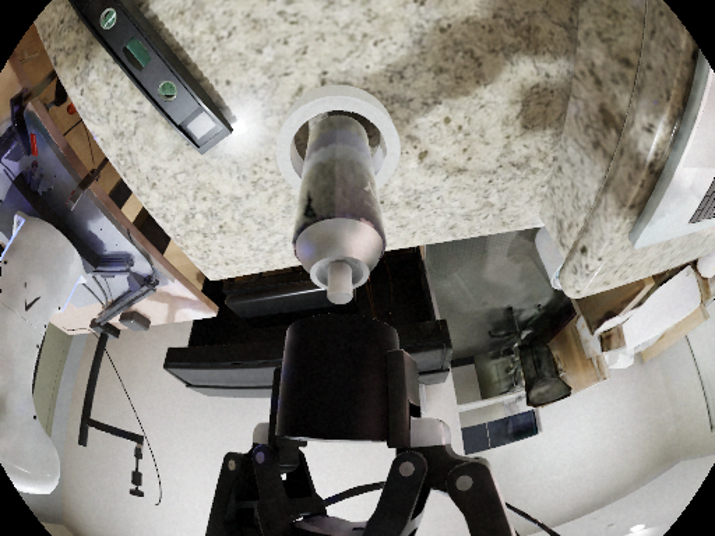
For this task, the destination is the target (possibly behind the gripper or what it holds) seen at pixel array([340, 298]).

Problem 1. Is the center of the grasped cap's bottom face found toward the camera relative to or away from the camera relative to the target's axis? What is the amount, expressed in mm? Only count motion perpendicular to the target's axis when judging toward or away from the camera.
away, 6.5 mm
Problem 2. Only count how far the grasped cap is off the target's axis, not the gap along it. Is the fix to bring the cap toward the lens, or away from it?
Toward the lens, 6.5 mm.
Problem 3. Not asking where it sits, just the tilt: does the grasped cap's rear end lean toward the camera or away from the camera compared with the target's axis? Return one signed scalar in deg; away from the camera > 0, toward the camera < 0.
1
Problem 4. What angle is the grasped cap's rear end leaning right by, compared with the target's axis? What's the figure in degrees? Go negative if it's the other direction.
-4
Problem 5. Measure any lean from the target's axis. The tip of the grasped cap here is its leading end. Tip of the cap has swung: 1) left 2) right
2
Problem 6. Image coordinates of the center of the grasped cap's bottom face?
(342, 338)
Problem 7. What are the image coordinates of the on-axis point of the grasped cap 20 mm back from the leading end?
(340, 380)
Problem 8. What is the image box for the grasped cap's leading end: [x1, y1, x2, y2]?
[287, 313, 398, 356]
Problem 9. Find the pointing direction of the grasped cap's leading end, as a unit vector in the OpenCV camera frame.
[0.01, -0.80, 0.60]
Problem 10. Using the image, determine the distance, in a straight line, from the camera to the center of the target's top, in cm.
13.3 cm
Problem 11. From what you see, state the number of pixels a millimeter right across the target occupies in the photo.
2.1
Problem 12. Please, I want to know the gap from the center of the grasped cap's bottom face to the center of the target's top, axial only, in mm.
17.7 mm
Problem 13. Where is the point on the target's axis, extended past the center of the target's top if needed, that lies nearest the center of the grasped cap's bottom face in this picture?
(341, 333)
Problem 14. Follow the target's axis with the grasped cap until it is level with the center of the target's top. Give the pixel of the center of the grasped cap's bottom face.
(341, 305)
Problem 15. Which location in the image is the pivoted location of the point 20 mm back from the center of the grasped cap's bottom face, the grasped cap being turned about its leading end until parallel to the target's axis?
(343, 380)
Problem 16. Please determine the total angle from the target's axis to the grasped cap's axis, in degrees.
4 degrees
